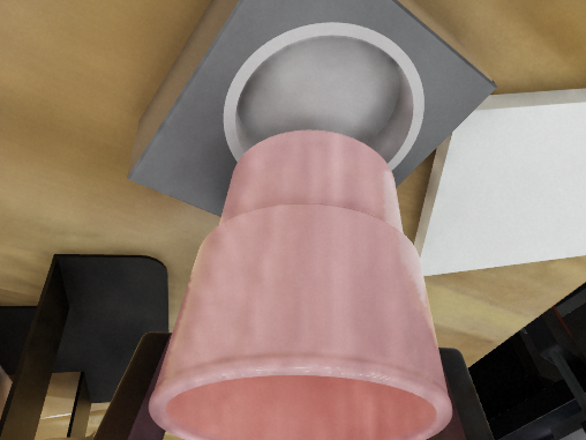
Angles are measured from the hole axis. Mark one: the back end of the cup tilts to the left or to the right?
left
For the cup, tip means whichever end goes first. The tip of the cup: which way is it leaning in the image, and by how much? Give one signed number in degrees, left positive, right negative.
-12°
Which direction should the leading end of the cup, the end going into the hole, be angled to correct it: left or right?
left
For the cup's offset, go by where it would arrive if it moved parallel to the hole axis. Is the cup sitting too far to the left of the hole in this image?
Yes
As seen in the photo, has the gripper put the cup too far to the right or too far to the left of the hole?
It has put it too far to the left.
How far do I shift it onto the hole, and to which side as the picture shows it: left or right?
8.2 mm to the right
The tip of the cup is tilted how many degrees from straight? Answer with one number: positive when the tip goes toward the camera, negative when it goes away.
+7°
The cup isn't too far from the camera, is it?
Yes, it is.
